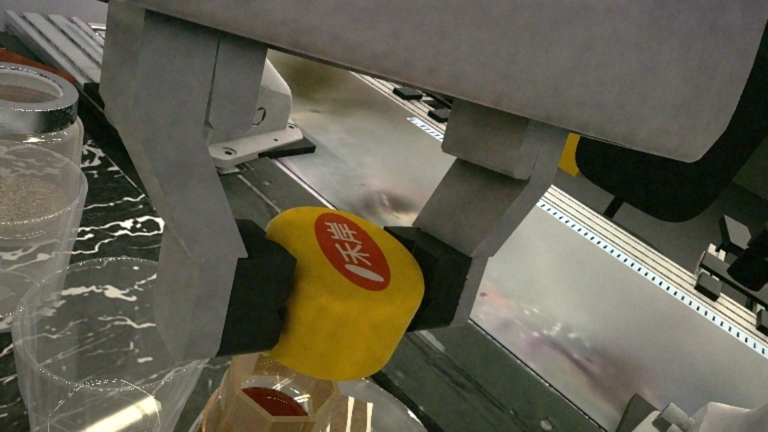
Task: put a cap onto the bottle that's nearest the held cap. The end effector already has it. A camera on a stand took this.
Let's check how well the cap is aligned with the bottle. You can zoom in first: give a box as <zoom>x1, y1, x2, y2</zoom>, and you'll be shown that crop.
<zoom>200, 172, 460, 432</zoom>
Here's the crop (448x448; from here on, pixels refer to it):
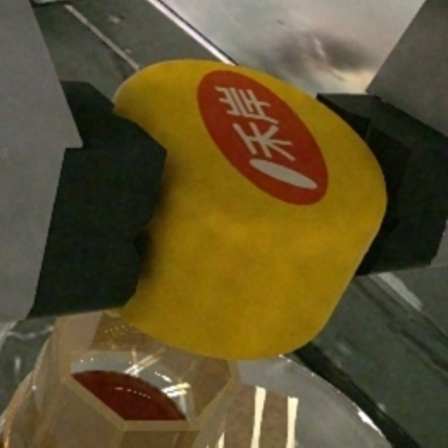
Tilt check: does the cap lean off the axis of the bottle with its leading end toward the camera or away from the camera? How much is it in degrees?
toward, 4°
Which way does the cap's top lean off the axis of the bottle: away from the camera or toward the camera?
away
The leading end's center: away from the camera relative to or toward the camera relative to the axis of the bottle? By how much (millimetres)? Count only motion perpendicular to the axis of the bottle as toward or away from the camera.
toward, 6.2 mm
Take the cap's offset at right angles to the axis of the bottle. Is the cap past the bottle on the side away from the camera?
No
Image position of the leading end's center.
(205, 252)
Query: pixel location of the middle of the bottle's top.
(150, 349)
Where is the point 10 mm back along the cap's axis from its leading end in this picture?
(237, 183)
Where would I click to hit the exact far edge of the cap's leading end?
(234, 181)
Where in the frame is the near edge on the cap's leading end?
(166, 346)
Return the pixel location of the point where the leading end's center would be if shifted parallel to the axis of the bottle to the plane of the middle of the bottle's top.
(145, 389)
